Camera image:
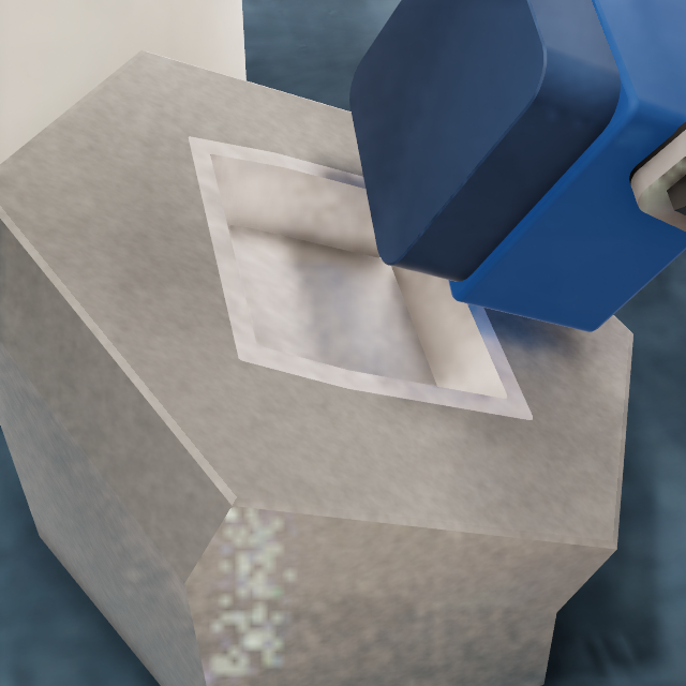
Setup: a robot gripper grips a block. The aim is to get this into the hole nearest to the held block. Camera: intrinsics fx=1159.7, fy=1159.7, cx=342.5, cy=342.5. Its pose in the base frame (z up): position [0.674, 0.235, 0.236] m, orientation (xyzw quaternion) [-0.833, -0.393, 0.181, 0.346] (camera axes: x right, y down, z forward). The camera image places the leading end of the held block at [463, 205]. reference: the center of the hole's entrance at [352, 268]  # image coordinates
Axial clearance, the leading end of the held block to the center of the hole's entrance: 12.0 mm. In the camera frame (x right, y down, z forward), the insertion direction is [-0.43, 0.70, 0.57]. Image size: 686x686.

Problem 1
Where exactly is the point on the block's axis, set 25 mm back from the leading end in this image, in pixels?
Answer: [524, 133]

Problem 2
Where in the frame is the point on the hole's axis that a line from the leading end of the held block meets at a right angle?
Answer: [377, 227]

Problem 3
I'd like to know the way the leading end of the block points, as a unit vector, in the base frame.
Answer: [-0.39, -0.32, -0.86]

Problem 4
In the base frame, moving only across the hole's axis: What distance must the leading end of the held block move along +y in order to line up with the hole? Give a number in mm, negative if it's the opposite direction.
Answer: -31.1

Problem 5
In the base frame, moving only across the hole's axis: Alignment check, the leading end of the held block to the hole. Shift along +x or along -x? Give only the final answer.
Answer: +x

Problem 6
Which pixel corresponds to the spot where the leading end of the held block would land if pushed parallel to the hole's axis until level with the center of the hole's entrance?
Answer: [439, 243]

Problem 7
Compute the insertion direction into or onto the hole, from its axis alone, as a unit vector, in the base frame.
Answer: [-0.23, -0.40, -0.89]

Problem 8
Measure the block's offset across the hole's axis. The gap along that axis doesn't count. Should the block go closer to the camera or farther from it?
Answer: Closer

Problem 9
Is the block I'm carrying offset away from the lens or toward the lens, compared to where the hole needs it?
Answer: It's offset away from the lens.

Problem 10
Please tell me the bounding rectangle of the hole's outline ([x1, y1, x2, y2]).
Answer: [208, 147, 509, 399]

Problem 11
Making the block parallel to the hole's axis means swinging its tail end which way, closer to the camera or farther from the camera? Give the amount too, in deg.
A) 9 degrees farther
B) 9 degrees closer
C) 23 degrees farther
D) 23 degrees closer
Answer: A

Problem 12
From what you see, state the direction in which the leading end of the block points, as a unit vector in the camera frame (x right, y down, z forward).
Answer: [-0.47, 0.55, 0.69]

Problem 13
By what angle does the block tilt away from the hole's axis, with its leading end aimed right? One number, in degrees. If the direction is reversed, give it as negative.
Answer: -6

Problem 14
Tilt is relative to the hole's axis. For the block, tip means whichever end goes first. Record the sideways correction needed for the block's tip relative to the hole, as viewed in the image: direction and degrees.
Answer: Right, 6°

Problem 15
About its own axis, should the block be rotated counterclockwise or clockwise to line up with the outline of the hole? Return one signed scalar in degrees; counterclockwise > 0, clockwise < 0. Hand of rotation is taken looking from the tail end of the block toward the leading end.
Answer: 0

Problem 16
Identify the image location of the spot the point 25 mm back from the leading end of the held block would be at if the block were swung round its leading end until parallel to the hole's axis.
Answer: [518, 120]

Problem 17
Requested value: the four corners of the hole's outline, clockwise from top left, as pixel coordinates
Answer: [208, 147], [423, 204], [509, 399], [259, 354]
